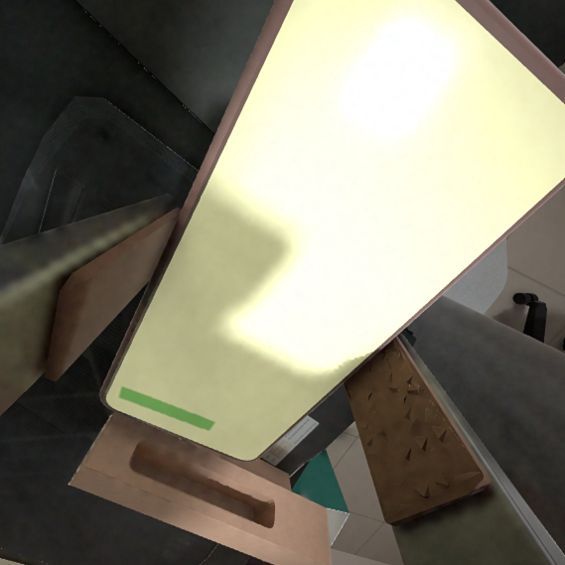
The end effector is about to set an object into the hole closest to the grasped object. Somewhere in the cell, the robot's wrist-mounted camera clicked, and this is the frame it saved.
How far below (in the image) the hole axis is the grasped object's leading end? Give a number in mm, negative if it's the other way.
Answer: -13.7

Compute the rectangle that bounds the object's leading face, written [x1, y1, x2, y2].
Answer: [105, 395, 243, 462]

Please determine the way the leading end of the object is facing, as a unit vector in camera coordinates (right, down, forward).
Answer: [-0.50, 0.74, 0.45]

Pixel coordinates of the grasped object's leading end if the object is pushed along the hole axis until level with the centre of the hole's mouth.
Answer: [164, 443]

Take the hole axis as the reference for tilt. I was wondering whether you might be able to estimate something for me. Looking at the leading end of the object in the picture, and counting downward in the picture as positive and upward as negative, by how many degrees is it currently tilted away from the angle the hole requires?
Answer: +7°

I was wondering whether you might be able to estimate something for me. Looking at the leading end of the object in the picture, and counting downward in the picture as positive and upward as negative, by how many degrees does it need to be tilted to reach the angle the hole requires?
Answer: -7°

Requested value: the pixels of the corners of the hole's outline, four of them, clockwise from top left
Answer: [140, 438], [275, 499], [274, 530], [125, 468]

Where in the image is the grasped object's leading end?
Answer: [178, 430]

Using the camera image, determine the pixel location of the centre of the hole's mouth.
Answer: [208, 485]

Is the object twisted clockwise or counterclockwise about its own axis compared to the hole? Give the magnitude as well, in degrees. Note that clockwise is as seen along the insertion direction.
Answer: counterclockwise, 1°

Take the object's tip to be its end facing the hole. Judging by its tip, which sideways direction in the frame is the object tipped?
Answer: Right

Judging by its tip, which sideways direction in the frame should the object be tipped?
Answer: Left

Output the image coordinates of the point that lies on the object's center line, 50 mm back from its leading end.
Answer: [230, 362]
